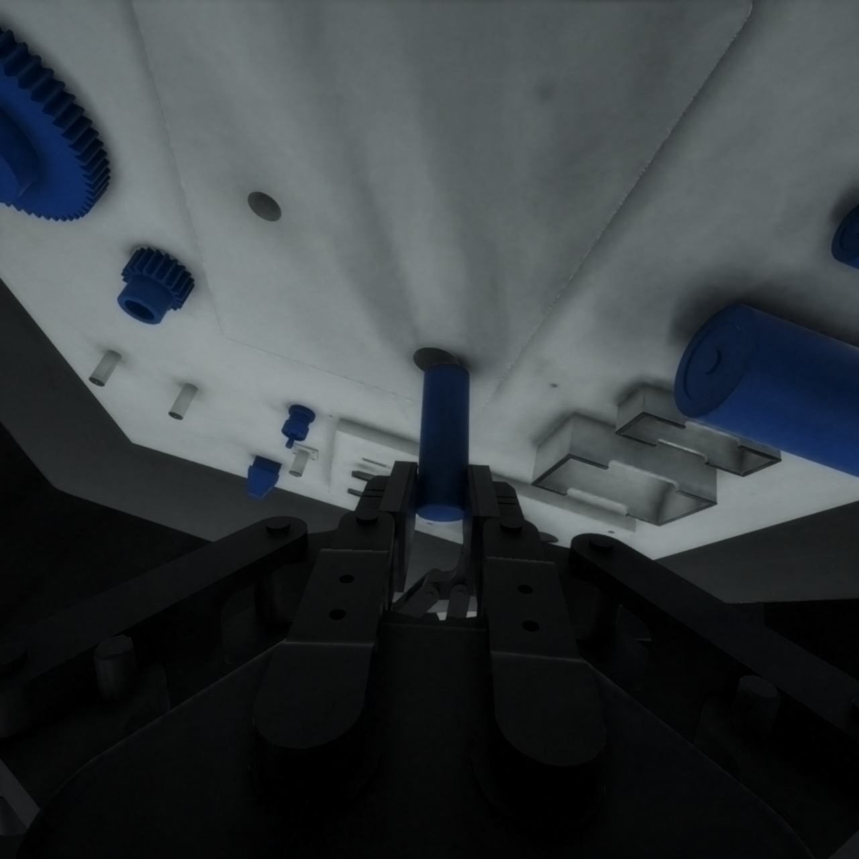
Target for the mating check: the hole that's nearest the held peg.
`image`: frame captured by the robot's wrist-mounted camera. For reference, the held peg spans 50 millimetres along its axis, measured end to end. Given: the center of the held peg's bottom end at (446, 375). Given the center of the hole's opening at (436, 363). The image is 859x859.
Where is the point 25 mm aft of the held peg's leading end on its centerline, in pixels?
(444, 439)
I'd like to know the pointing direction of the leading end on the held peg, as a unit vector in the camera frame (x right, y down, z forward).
[0.05, -0.88, 0.46]
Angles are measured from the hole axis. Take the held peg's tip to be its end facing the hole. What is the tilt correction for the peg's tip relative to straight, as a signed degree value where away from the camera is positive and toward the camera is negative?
-1.8°
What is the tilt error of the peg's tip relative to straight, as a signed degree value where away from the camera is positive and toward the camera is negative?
+1.8°
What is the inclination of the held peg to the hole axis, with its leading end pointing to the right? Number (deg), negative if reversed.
-10.9
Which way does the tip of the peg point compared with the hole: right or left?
Left
